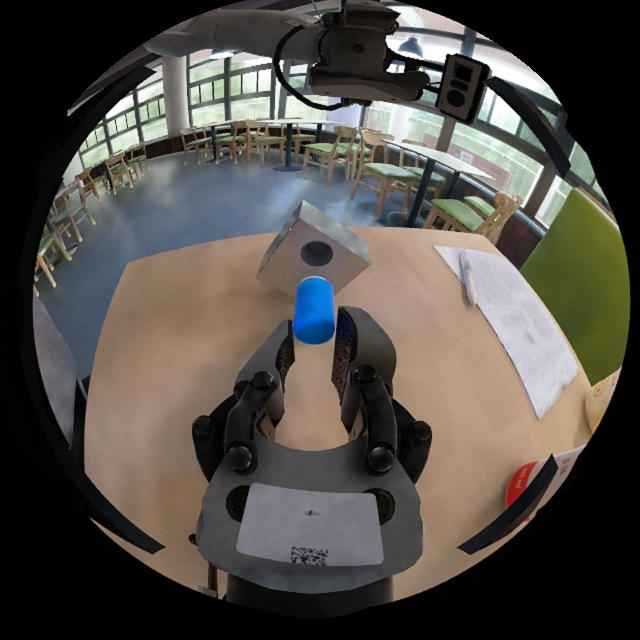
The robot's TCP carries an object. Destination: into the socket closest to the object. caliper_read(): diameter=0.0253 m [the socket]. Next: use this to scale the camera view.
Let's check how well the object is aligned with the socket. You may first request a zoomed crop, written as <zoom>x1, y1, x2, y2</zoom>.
<zoom>220, 190, 400, 370</zoom>
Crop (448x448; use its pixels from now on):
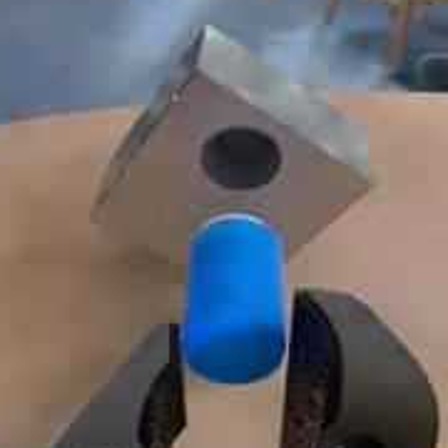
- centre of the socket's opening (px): x=240, y=159
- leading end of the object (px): x=236, y=253
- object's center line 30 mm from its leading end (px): x=234, y=339
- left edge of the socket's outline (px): x=200, y=157
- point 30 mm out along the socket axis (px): x=236, y=224
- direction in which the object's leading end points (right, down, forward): [0.00, -0.75, 0.66]
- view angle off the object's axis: 42°
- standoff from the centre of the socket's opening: 38 mm
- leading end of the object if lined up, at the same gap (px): x=235, y=244
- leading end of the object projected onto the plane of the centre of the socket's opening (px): x=241, y=168

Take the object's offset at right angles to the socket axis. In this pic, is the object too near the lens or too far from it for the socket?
Too far

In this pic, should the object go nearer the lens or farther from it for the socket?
Nearer

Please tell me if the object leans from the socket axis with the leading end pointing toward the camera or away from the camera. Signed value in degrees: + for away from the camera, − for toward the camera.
4

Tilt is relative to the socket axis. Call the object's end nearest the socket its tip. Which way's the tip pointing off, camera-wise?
Away from the camera.

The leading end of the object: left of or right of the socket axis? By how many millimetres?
0 mm
